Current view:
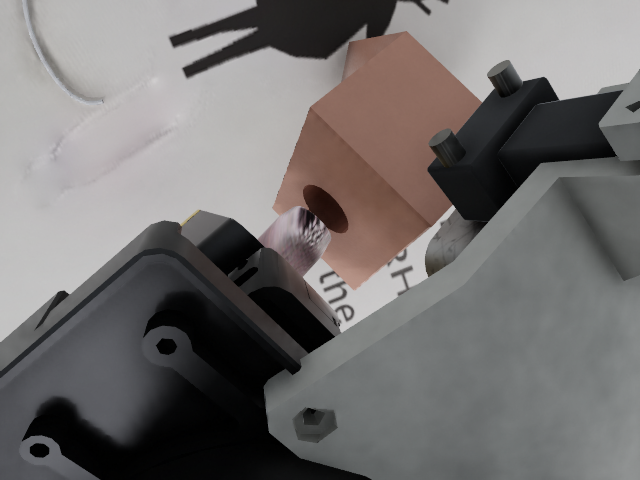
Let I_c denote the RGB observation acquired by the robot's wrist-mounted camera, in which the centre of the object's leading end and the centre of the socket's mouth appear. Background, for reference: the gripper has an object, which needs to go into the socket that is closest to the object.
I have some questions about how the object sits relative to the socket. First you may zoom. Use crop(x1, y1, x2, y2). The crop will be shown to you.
crop(280, 170, 380, 270)
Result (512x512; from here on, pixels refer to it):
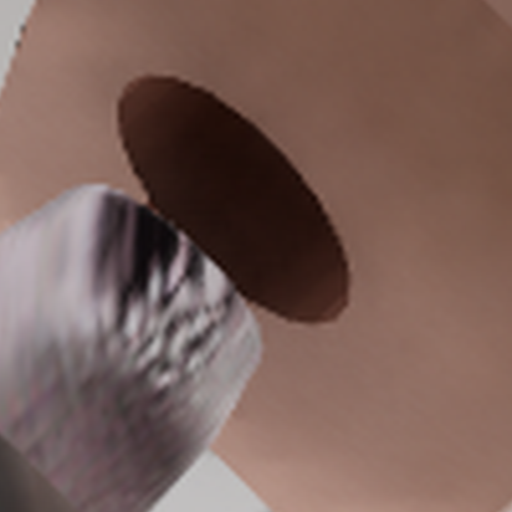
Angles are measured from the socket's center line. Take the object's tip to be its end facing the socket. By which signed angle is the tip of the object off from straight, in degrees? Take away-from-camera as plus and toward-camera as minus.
-9.5°
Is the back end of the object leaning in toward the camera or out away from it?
away
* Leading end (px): (185, 254)
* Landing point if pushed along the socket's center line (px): (237, 207)
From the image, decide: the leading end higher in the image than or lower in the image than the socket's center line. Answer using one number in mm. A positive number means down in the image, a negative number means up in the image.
0.5
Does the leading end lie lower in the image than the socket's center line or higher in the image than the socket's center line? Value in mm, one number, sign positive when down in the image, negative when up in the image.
0.5
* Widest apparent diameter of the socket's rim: 314 px
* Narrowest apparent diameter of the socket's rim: 134 px
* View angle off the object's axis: 75.8 deg
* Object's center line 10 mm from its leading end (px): (81, 365)
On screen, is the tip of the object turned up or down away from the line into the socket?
up
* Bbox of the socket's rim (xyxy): [117, 75, 350, 323]
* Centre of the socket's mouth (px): (231, 202)
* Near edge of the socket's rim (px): (284, 154)
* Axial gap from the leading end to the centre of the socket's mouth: 5.0 mm
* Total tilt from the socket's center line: 10.5 deg
